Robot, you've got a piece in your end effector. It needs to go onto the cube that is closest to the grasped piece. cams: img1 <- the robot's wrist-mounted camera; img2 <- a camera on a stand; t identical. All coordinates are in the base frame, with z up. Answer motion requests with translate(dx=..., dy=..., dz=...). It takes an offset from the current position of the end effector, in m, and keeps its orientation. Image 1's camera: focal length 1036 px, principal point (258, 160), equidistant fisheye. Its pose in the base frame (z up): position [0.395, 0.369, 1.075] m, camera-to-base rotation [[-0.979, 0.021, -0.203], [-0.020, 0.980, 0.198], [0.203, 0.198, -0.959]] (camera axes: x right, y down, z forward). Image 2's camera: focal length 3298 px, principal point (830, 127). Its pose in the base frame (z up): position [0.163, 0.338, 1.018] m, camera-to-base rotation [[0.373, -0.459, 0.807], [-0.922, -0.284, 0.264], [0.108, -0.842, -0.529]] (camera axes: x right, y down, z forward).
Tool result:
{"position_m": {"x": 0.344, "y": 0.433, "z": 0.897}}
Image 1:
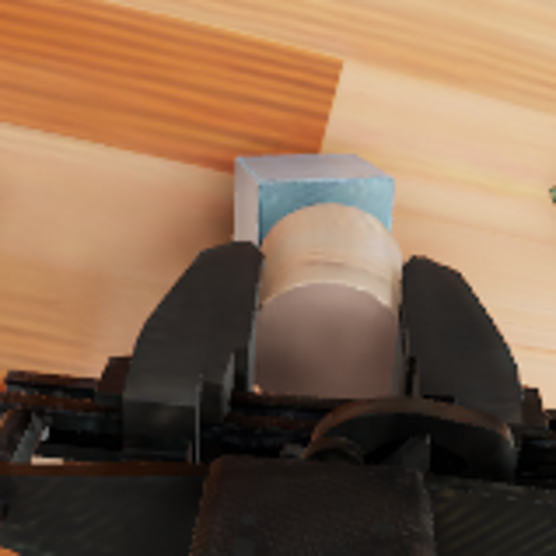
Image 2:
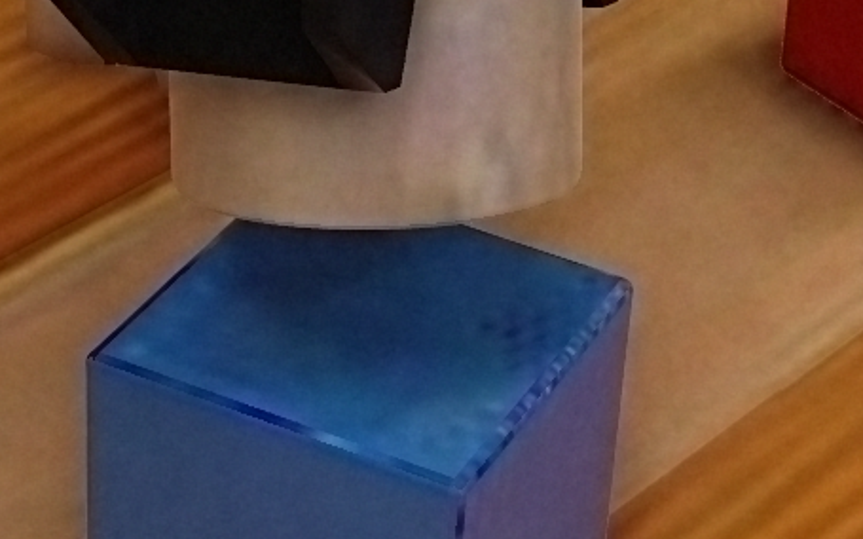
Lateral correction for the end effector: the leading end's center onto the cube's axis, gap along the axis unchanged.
translate(dx=-0.002, dy=-0.001, dz=0.000)

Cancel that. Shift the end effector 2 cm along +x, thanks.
translate(dx=0.020, dy=0.000, dz=0.000)
